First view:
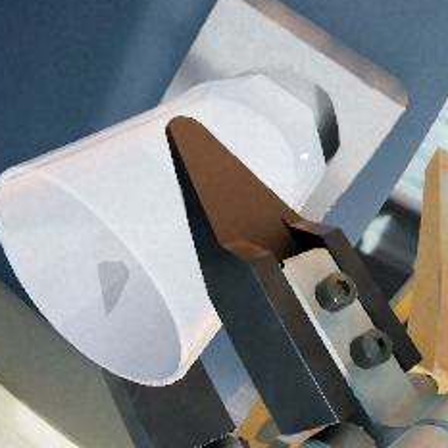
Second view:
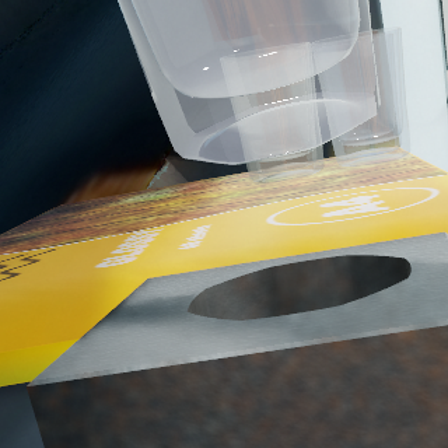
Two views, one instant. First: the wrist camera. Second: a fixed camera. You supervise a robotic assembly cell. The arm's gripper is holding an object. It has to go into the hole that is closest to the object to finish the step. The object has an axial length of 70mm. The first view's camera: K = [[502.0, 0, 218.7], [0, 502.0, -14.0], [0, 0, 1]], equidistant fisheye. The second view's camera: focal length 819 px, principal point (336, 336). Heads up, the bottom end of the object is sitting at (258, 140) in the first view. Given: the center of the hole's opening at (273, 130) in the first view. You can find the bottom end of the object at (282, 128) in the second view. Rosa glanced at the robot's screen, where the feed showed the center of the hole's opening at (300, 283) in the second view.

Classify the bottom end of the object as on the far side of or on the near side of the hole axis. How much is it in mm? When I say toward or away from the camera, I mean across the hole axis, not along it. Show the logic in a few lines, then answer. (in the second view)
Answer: The second view: leading end at (282, 128), hole at (300, 283)
The first view: leading end at (258, 140), hole at (273, 130)
Let g be the gap along the axis, d the offset away from the second view's camera, and s the offset to the right in the second view
s ≈ 2.0 mm
In the second view it looks 31.1 mm out along the axis: 0.98 g + 0.22 d = 31.1
In the first view it looks 5.1 mm out along the axis: 0.4 g - 0.86 d - 0.32 s = 5.1
Solving: g = 30.1 mm, d = 7.3 mm
Answer: far side, 7.3 mm
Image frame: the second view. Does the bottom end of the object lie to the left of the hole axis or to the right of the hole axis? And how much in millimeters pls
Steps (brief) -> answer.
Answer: Leading end at (282, 128), hole at (300, 283)
Gap along the axis ≈ 30.1 mm
Pushed straight in, it lands at (308, 274)
Its miss has a component of 9.7 px right
Scale that way ≈ 4.86 px/mm
Offset = 9.7 / 4.86 = 2.0 mm
Answer: right, 2.0 mm
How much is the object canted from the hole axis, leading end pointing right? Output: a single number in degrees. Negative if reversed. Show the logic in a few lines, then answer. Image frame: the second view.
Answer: Leading end at (282, 128)
20 mm back along its center line: (255, 25)
If it were straight, that would be at (263, 23)
The difference has a component of 8.0 px left
At about 5.26 px/mm, that's 8.0 / 5.26 = 1.5 mm
Its rear end leans asin(1.5 / 20) = 4° that way, so its leading end points right
Answer: +4
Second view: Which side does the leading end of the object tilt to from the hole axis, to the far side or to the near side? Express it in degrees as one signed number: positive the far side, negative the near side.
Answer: +13
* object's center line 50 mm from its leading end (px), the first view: (143, 236)
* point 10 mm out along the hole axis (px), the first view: (264, 138)
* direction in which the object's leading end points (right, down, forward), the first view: [0.54, -0.18, 0.82]
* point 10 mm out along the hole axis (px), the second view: (291, 235)
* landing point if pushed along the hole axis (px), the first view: (288, 114)
